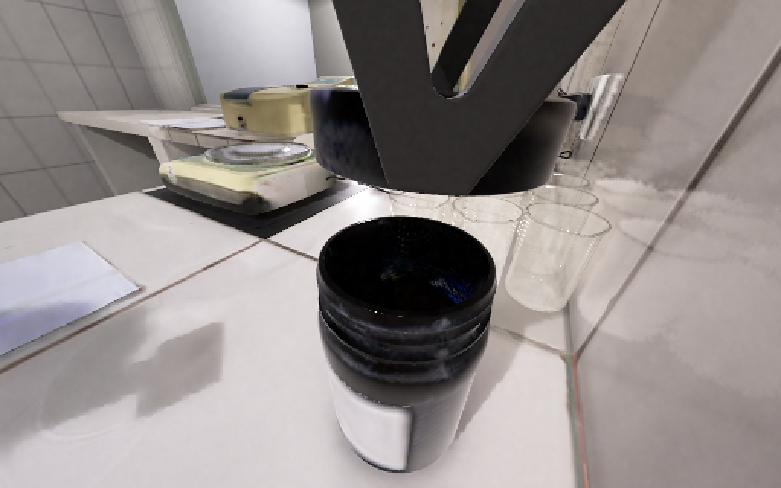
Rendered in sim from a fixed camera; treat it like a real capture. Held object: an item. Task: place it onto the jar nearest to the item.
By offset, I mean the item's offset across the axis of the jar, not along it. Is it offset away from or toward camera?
Away
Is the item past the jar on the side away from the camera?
Yes
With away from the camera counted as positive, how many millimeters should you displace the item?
-7.7 mm
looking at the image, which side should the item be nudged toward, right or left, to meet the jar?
left
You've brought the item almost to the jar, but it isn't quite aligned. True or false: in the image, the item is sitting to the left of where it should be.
False
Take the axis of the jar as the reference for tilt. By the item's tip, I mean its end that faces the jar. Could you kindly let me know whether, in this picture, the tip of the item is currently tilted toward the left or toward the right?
The tip is tilted toward the left.
